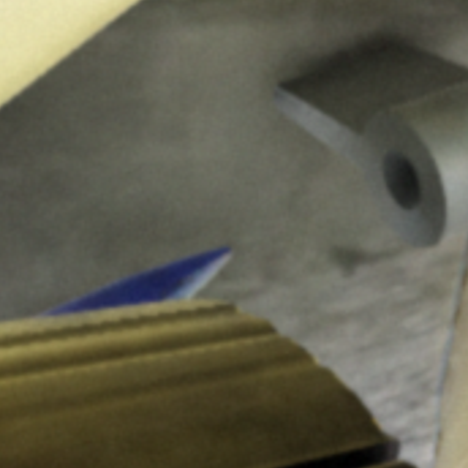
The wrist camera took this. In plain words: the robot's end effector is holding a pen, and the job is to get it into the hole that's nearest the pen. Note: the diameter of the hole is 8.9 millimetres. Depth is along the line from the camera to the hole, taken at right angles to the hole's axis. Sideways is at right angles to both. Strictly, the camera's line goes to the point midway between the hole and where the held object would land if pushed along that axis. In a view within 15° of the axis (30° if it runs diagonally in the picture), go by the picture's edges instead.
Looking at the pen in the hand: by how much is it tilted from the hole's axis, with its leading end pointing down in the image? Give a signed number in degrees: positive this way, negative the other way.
-6
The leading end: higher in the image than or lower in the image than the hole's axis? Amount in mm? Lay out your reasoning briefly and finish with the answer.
Leading end at [228, 251], hole at [401, 180]
Gap along the axis ≈ 27.3 mm
Pushed straight in, it lands at [401, 182]
Its miss has a component of 2.1 px down in the image
Scale that way ≈ 7.19 px/mm
Offset = 2.1 / 7.19 = 0.3 mm
=> Lower, 0.3 mm
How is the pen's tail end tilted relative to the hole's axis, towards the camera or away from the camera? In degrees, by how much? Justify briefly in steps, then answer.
If it were straight, the pen would be seen about 71° from end-on
It's seen about 44° from end-on
Its tail end leans 71 - 44 = 27° towards the camera, so its leading end points away from the camera
=> Towards, 27°
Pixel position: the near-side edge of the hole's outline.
[416, 174]
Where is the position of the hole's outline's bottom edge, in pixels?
[413, 210]
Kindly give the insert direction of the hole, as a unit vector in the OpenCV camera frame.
[0.84, -0.23, 0.50]
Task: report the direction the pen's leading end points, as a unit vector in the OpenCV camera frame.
[0.52, -0.14, 0.84]
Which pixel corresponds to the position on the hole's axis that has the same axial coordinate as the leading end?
[228, 248]
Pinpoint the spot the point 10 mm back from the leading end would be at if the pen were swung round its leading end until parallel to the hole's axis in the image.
[154, 280]
